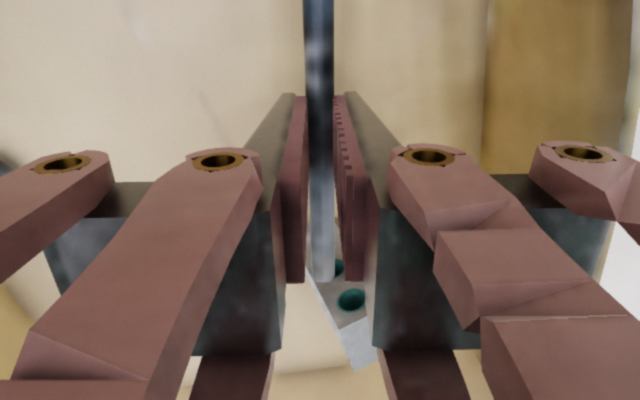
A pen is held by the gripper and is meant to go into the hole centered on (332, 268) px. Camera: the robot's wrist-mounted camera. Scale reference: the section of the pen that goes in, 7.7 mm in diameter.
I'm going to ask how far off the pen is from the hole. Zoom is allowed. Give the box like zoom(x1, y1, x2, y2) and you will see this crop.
zoom(240, 190, 380, 330)
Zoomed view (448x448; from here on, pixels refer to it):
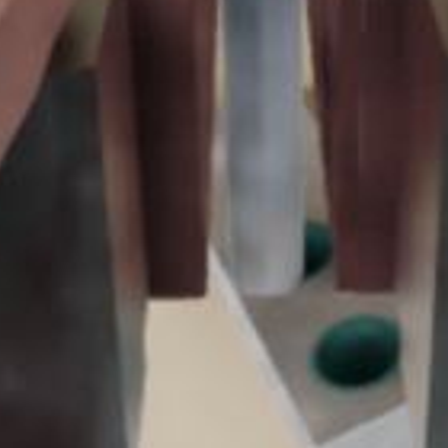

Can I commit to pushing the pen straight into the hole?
No. Tilt the pen's rear end 16 deg to the left and 2 deg toward the viewer, pivoting on its leading end. Move the pen 3.9 mm to the right and 6.2 mm away from the viewer. Then push it straight in.

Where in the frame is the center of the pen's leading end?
[267, 279]

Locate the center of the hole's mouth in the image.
[295, 252]

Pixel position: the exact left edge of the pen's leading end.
[230, 284]

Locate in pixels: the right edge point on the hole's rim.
[331, 239]

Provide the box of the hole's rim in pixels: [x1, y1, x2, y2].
[259, 226, 333, 280]

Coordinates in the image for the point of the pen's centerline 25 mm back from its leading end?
[262, 67]

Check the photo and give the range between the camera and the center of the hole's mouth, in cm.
14.2 cm

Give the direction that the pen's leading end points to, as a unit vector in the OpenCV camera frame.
[0.02, 0.90, 0.44]

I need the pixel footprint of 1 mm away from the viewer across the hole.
5.9

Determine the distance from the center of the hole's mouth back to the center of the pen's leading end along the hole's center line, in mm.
3.3 mm
